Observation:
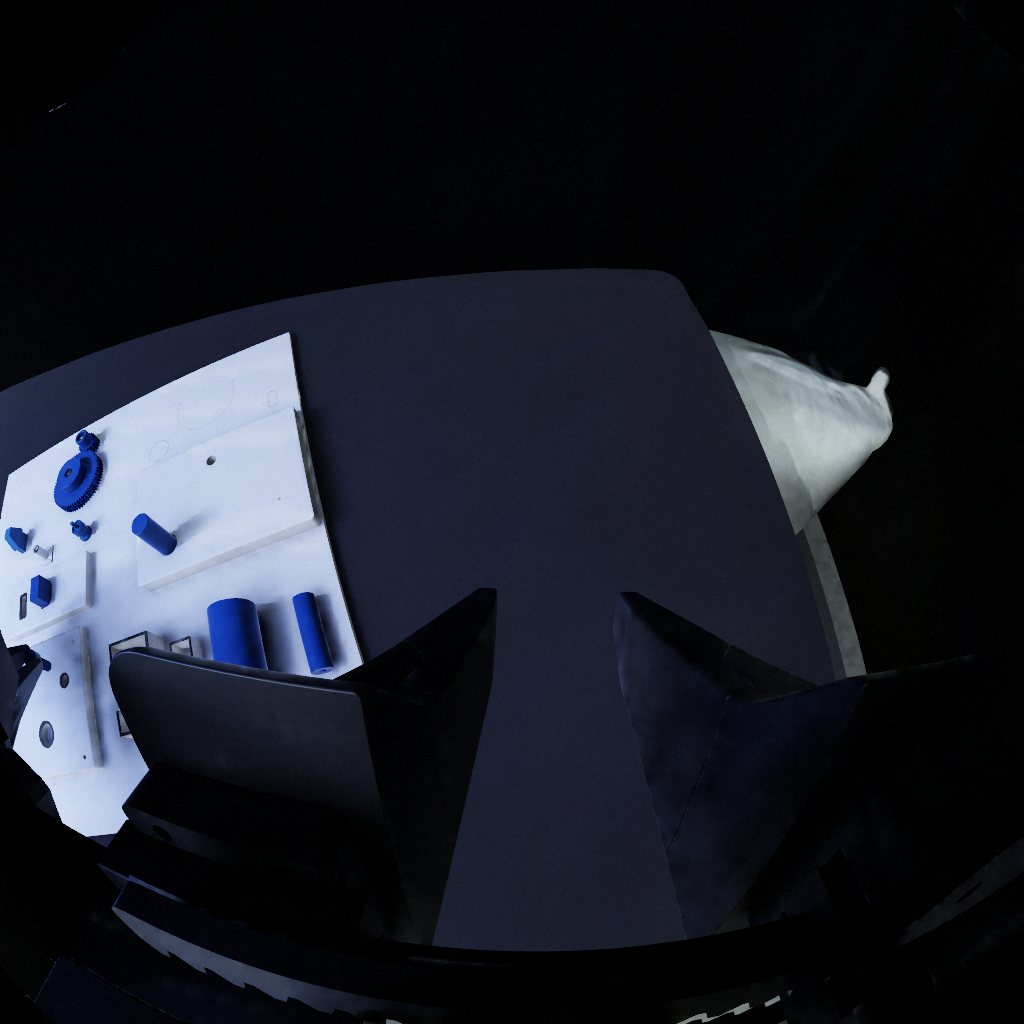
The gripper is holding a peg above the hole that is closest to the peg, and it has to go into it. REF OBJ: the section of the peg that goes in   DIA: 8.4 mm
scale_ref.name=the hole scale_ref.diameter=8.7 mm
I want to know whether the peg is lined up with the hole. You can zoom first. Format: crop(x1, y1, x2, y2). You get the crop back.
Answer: crop(0, 630, 100, 730)
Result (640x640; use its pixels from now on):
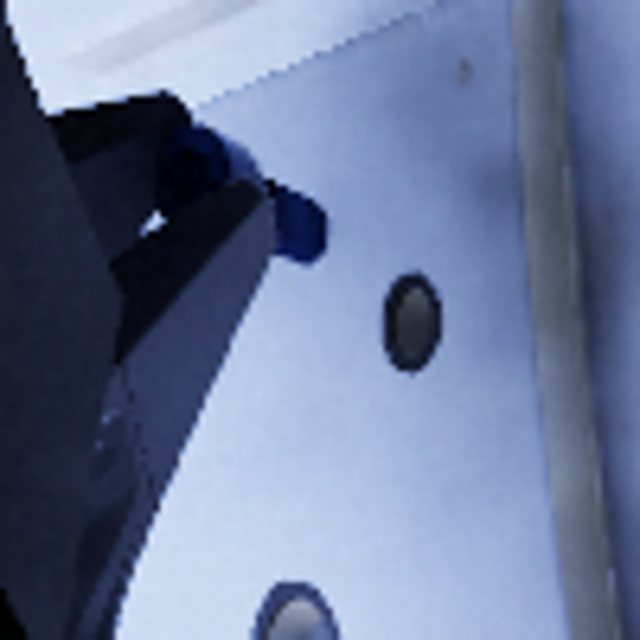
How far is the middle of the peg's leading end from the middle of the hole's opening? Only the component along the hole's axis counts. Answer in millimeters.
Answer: 15 mm
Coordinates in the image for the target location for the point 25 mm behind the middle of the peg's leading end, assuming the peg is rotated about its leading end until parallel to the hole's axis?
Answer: x=155, y=178
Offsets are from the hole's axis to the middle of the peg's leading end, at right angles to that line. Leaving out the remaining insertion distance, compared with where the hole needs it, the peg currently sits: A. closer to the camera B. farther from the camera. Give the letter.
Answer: B
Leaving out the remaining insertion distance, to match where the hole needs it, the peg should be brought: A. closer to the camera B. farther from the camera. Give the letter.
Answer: A
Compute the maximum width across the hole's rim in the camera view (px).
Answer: 71 px
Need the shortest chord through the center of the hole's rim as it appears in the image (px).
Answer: 41 px
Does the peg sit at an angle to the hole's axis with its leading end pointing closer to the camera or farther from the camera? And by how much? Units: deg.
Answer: farther, 20°
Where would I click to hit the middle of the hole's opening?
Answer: x=411, y=323
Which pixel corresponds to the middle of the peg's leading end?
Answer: x=304, y=231
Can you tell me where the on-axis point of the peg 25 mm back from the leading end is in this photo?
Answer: x=202, y=186
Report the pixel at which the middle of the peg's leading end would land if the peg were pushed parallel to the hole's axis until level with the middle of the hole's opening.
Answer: x=391, y=260
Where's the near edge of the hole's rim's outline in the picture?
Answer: x=431, y=329
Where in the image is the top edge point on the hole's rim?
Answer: x=416, y=287
